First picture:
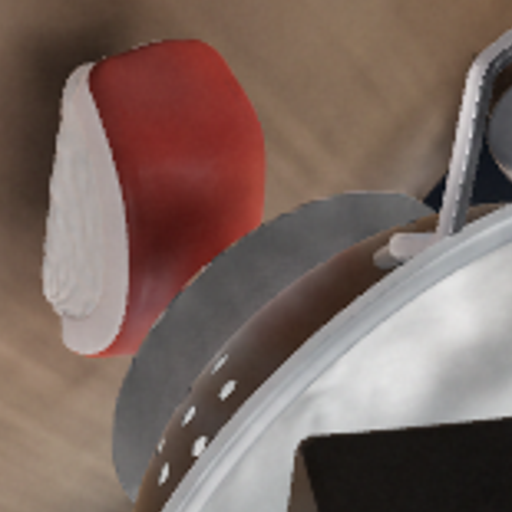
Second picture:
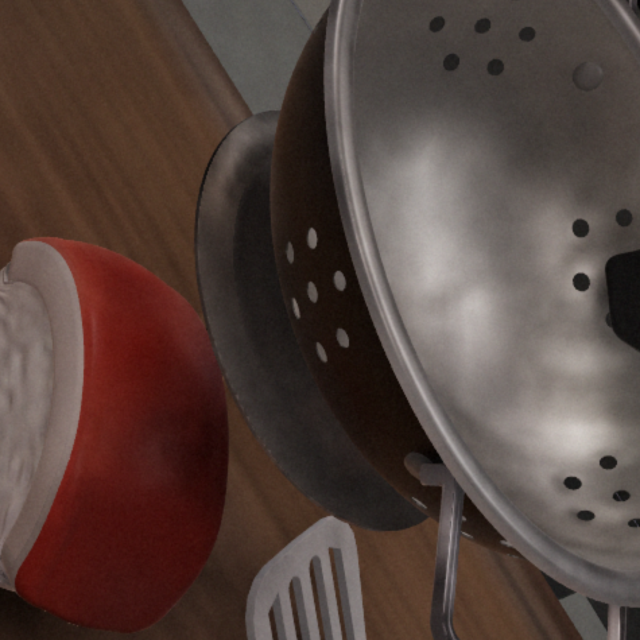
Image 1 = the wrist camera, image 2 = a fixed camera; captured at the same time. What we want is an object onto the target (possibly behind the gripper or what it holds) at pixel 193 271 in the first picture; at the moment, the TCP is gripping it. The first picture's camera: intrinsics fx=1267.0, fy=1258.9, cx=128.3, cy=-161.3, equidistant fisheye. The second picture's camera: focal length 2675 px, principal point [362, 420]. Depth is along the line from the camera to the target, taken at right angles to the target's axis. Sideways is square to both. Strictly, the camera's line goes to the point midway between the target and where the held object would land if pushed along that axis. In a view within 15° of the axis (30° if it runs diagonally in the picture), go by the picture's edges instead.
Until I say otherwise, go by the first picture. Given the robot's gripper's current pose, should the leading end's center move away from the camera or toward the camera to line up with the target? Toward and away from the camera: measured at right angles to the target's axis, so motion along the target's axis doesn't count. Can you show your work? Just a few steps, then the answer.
The first picture: leading end at [298, 370], target at [193, 271]
The second picture: leading end at [336, 320], target at [181, 381]
Let g be the gap along the axis, d the offset away from the first picture's camera, and s the offset to the right in the first picture
s ≈ 0.1 mm
In the first picture it looks 21.2 mm out along the axis: 0.79 g + 0.61 d = 21.2
In the second picture it looks 2.8 mm across the axis (down is positive): -1.0 d + 0.03 s = 2.8
Solving: g = 29.0 mm, d = -2.8 mm
Answer: Away
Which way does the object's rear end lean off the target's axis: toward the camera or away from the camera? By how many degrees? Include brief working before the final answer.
If it were straight, the object would be seen about 59° from end-on
It's seen about 52° from end-on
Its rear end leans 59 - 52 = 7° toward the camera, so its leading end points away from the camera
Answer: Toward, 7 deg
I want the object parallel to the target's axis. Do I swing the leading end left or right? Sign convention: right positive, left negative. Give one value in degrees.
-1
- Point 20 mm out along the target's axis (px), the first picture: [268, 343]
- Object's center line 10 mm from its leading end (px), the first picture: [338, 409]
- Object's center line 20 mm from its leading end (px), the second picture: [454, 277]
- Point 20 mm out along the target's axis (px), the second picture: [280, 327]
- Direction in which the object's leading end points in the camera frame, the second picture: [-0.79, 0.26, 0.55]
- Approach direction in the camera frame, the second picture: [-0.73, 0.37, 0.57]
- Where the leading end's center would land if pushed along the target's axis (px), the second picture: [190, 398]
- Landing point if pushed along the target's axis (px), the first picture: [186, 263]
